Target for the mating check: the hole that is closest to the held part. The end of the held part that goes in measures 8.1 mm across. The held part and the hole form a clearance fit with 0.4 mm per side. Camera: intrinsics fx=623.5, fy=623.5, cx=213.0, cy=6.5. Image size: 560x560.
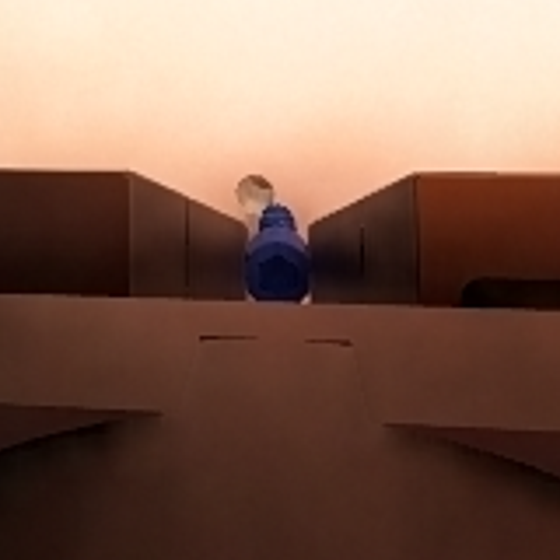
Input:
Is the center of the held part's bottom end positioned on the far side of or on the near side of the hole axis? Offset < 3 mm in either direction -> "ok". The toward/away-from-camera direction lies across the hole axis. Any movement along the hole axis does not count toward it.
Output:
ok
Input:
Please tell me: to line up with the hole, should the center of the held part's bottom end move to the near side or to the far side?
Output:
Near side
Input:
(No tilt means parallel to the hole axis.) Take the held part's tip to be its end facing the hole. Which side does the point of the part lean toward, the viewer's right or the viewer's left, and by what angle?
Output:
The viewer's left, 6°
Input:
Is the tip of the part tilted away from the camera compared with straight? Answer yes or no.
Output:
yes
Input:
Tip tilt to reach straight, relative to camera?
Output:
9° toward the camera.
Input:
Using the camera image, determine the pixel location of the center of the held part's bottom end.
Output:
[277, 221]
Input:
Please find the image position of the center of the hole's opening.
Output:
[254, 194]
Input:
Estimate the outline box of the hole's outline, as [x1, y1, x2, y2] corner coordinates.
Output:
[236, 175, 273, 212]
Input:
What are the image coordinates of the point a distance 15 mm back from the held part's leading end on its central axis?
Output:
[277, 247]
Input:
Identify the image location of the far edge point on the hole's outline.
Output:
[248, 211]
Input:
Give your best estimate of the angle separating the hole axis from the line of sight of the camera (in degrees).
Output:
26°
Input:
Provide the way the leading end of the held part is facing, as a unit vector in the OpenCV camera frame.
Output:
[0.10, 0.00, 1.00]
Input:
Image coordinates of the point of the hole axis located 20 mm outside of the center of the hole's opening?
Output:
[237, 234]
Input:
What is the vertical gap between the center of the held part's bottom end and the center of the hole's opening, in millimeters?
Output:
3.7 mm
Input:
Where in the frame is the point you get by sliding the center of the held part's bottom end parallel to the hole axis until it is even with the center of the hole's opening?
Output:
[279, 214]
